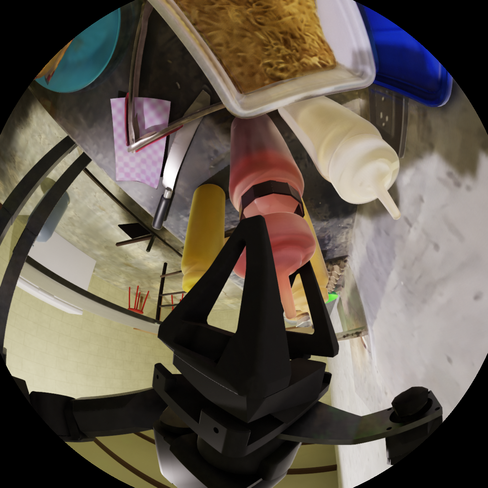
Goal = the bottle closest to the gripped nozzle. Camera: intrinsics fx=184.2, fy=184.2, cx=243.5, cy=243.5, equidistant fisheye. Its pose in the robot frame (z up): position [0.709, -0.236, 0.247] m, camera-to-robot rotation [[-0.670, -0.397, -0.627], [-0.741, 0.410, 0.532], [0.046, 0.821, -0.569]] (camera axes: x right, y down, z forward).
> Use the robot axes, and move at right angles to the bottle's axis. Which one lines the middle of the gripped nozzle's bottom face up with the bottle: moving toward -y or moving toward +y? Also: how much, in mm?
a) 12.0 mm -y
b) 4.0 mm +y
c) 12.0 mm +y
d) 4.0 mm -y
d
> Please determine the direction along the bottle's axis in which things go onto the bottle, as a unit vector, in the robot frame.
[0.00, 0.00, -1.00]
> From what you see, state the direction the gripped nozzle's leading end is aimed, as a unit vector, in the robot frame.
[0.04, 0.11, -0.99]
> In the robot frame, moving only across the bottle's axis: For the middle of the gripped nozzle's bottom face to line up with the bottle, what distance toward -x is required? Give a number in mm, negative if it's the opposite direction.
4.3
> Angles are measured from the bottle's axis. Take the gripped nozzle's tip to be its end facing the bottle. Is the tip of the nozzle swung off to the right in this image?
No.
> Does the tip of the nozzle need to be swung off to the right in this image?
Yes.
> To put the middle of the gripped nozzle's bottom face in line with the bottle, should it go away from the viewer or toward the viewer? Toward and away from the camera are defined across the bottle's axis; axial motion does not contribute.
away
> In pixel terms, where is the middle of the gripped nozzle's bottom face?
(269, 240)
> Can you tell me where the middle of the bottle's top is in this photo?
(273, 217)
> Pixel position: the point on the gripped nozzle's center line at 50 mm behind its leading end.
(289, 311)
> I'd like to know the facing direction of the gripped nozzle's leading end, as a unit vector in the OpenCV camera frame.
[-0.15, -0.78, 0.60]
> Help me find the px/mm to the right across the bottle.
1.3
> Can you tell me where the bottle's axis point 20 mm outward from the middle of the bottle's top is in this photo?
(277, 239)
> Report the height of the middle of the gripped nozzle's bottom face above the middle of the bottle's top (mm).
21.4 mm
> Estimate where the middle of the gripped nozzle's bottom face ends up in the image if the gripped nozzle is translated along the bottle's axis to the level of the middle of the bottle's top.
(265, 217)
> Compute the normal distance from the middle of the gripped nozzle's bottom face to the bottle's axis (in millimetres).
5.9 mm
